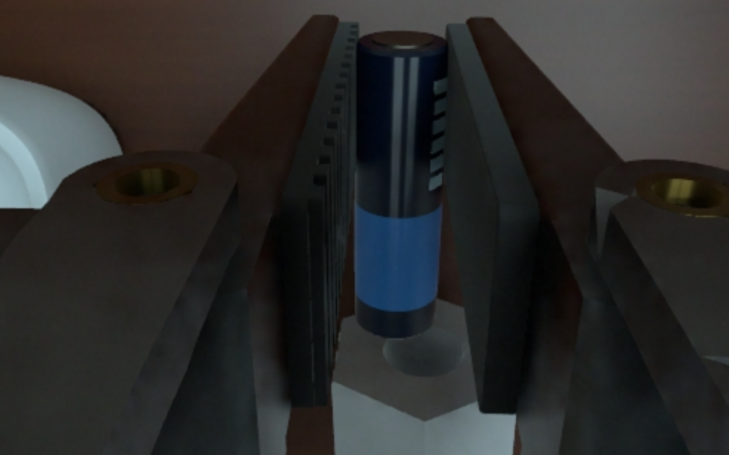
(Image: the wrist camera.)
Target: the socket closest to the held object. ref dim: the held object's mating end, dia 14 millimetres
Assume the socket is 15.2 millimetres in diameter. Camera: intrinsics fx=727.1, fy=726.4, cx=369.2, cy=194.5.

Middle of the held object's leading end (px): (394, 323)
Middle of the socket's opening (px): (423, 349)
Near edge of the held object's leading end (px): (394, 346)
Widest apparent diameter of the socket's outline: 81 px
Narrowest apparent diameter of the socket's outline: 51 px
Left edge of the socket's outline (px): (383, 349)
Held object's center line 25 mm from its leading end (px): (398, 194)
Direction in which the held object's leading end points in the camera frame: [-0.01, 0.90, 0.43]
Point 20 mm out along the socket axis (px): (425, 259)
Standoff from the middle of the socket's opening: 0.0104 m
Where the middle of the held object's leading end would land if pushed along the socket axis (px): (395, 370)
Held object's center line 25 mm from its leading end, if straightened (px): (394, 195)
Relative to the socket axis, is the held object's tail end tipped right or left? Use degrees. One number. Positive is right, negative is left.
1
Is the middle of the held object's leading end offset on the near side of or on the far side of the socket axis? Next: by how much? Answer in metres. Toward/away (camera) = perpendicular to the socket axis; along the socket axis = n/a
0.0060 m to the near side
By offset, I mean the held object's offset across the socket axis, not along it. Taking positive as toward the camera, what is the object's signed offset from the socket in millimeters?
+6.0 mm
